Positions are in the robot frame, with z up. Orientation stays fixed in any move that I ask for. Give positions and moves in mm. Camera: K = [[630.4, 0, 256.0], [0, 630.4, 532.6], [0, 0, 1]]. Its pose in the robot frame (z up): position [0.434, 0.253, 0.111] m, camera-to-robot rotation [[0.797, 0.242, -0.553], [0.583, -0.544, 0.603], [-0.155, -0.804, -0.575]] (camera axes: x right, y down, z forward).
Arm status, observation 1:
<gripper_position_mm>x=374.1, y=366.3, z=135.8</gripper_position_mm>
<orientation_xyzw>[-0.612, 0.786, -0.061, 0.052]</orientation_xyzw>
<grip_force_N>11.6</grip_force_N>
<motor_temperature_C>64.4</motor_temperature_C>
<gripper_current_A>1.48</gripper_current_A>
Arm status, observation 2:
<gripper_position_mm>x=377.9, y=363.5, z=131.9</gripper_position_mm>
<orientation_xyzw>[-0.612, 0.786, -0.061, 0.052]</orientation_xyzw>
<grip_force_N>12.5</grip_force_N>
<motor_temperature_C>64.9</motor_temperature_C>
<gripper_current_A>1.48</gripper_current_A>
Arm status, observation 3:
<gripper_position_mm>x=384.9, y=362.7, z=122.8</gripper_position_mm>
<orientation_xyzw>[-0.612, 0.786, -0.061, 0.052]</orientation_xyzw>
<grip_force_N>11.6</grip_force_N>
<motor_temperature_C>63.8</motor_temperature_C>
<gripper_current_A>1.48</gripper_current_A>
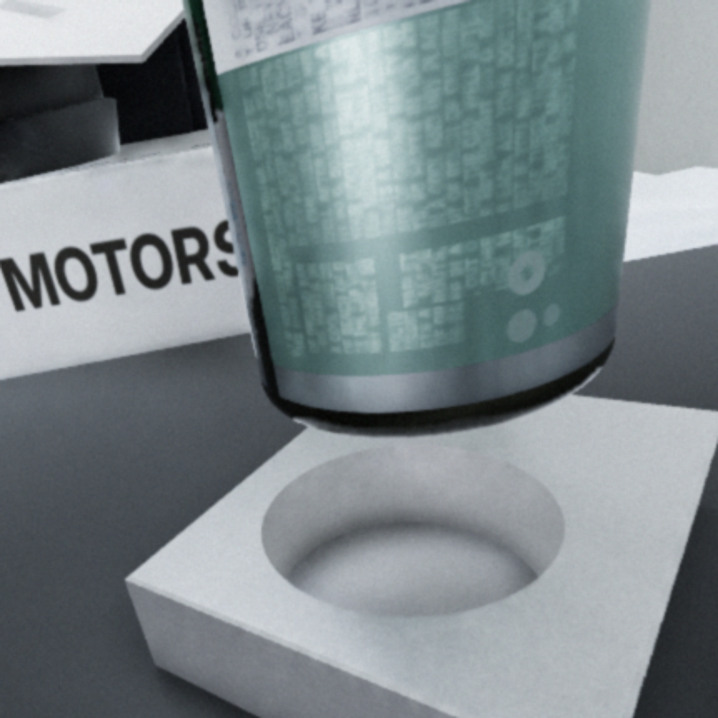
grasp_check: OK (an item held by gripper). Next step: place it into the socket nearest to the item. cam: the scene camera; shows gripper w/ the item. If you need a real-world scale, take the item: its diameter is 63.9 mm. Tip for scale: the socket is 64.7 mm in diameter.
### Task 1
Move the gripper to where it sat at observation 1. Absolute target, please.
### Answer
x=374.1, y=366.3, z=135.8
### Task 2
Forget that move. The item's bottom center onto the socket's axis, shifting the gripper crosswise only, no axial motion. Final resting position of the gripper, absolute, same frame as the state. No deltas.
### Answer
x=381.9, y=357.9, z=122.8
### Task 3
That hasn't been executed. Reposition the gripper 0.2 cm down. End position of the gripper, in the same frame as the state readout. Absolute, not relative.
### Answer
x=384.9, y=362.7, z=120.8
